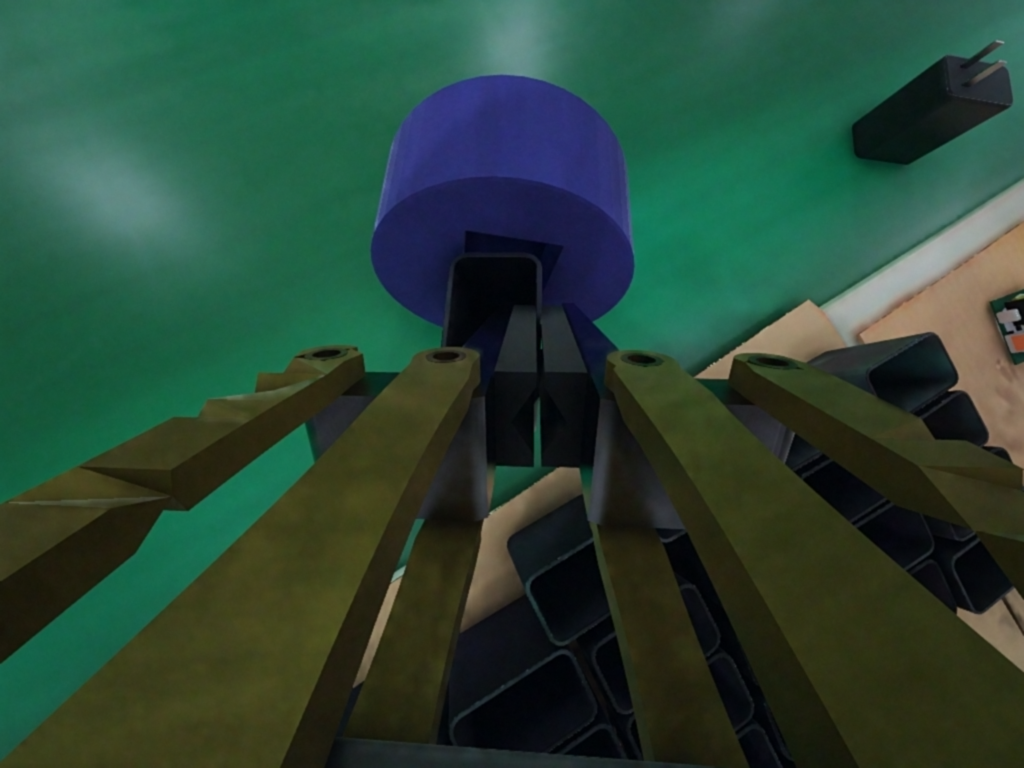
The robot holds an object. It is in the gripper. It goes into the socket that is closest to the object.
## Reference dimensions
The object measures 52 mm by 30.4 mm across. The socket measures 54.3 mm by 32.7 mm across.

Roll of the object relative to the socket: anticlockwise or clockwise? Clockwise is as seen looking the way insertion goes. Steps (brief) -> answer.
Across its leading end, its midline runs from (469, 294) to (534, 295)
Matched to the socket, that would run from (468, 290) to (533, 298)
So it's rolled about 12° anticlockwise
Answer: anticlockwise
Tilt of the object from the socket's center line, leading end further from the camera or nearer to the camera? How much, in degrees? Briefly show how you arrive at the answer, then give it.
If it were straight, the object would be seen about 57° from end-on
It's seen about 58° from end-on
Its tail end leans 58 - 57 = 1° further from the camera, so its leading end points nearer to the camera
Answer: nearer, 1 deg
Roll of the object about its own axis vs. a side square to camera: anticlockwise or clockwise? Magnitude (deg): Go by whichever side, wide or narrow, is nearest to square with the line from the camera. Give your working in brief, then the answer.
Across its leading end, its midline runs from (469, 294) to (534, 295)
Square to the camera, that would run from (468, 292) to (534, 296)
So it's rolled about 6° anticlockwise
Answer: anticlockwise, 6 deg
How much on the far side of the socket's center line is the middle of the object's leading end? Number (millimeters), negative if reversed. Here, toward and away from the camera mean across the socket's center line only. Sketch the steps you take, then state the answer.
Leading end at (501, 294), socket at (502, 285)
Gap along the axis ≈ 2.0 mm
Pushed straight in, it lands at (502, 290)
Its miss has a component of 4.6 px further from the camera
Scale that way ≈ 1.44 px/mm
Offset = 4.6 / 1.44 = 3.2 mm
Answer: 3.2
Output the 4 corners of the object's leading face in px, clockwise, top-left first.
(457, 251), (535, 252), (533, 325), (477, 324)
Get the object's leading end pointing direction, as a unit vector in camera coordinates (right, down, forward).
[0.04, -0.95, 0.31]
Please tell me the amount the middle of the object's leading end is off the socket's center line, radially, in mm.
3.2 mm
